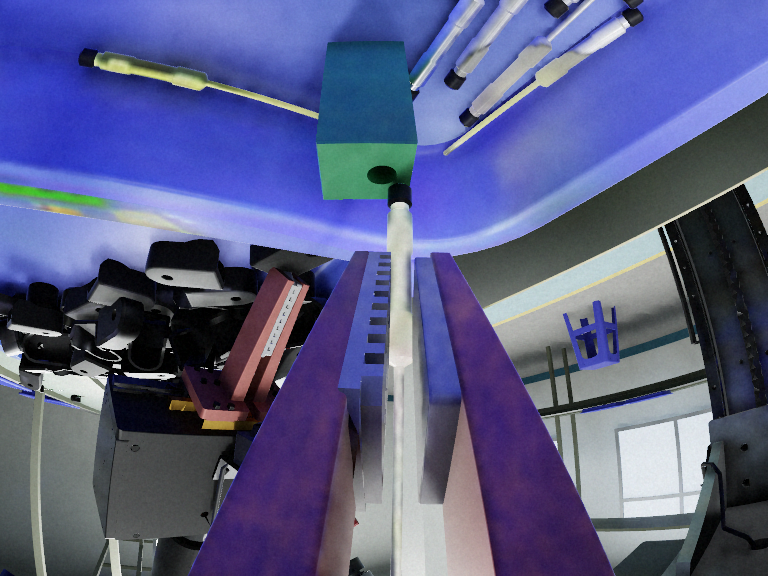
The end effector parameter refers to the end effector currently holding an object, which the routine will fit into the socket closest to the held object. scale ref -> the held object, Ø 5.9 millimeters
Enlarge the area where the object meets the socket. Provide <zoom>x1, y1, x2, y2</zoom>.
<zoom>330, 130, 490, 290</zoom>
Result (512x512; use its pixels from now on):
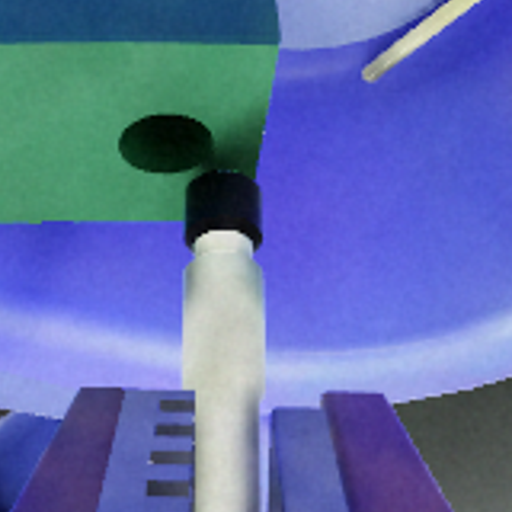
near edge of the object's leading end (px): (222, 163)

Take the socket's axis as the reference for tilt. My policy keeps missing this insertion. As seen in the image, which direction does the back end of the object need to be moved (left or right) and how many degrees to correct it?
Right, 3 degrees

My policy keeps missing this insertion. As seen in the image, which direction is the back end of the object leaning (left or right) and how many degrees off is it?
Left, 3 degrees
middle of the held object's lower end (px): (223, 187)
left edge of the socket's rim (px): (117, 147)
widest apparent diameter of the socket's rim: 96 px
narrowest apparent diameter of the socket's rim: 60 px

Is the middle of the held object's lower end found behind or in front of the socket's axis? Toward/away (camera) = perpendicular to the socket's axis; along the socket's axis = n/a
behind

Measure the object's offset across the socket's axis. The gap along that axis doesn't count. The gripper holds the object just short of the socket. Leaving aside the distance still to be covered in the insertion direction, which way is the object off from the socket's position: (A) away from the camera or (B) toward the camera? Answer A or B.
A
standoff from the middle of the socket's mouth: 1.2 mm
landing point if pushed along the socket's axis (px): (222, 175)
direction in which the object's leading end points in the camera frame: [0.02, -0.91, 0.40]
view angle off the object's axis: 51°
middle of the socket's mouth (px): (166, 144)
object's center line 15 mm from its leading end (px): (223, 356)
